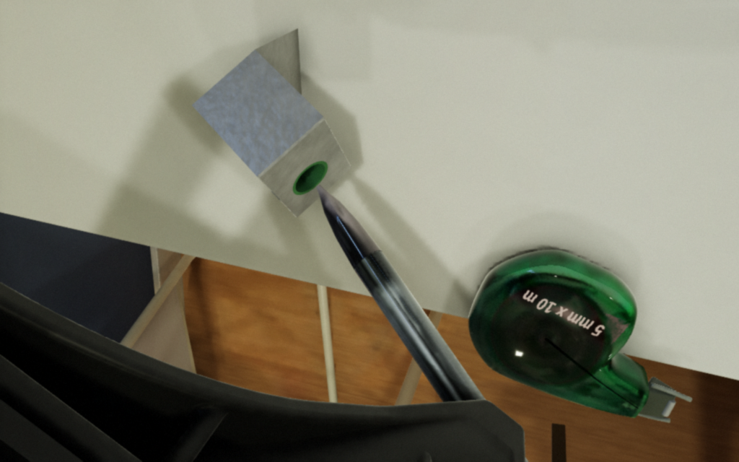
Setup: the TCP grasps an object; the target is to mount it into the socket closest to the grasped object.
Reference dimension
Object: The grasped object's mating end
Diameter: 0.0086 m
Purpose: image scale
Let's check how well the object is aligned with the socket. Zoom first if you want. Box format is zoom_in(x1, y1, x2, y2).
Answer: zoom_in(270, 140, 420, 290)
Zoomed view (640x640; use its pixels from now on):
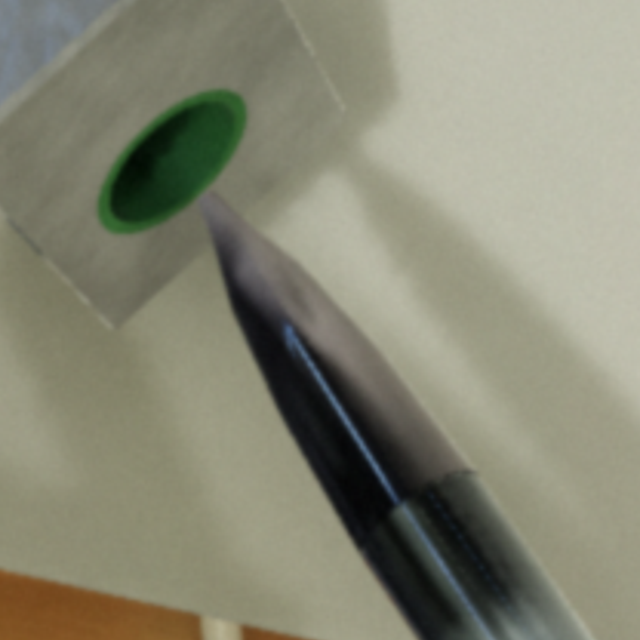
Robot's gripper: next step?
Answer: Swing the object's rear end 8.4° right, pivoting on its leading end. Shift the object 3.8 mm to the far side. Then slide it straight in.
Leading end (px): (206, 197)
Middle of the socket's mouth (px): (173, 162)
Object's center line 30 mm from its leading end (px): (453, 558)
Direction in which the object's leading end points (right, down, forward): [-0.54, -0.77, 0.34]
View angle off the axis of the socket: 63.1°
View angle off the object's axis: 63.9°
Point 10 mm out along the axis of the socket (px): (266, 260)
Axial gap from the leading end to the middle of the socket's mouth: 5.4 mm
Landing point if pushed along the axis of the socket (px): (155, 144)
